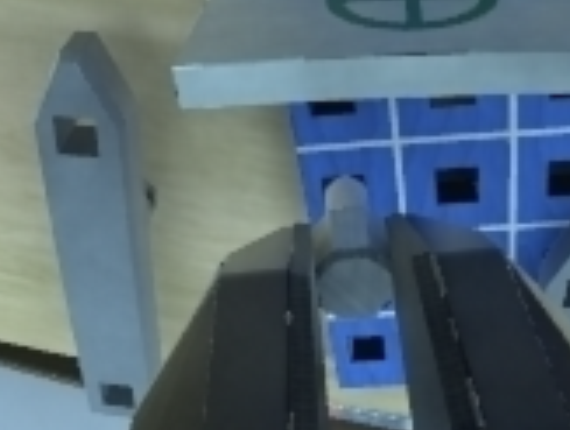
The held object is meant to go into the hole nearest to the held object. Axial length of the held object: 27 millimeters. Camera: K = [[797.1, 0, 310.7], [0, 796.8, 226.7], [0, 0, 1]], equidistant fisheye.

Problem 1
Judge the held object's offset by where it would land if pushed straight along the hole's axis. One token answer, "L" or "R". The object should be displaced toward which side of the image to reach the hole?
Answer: L

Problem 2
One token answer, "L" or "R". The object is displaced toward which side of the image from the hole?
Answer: R

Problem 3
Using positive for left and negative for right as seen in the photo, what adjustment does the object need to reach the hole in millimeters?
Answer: +3.8 mm

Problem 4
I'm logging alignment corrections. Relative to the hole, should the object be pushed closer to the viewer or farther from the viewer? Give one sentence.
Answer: It should be pushed closer to the viewer.

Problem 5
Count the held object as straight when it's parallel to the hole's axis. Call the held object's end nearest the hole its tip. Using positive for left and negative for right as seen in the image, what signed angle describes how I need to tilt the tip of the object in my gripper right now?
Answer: -4°

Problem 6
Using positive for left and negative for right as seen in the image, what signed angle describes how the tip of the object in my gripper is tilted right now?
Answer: 4°

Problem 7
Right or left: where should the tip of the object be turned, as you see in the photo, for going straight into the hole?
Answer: right

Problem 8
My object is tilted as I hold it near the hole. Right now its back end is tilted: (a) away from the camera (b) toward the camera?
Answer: b
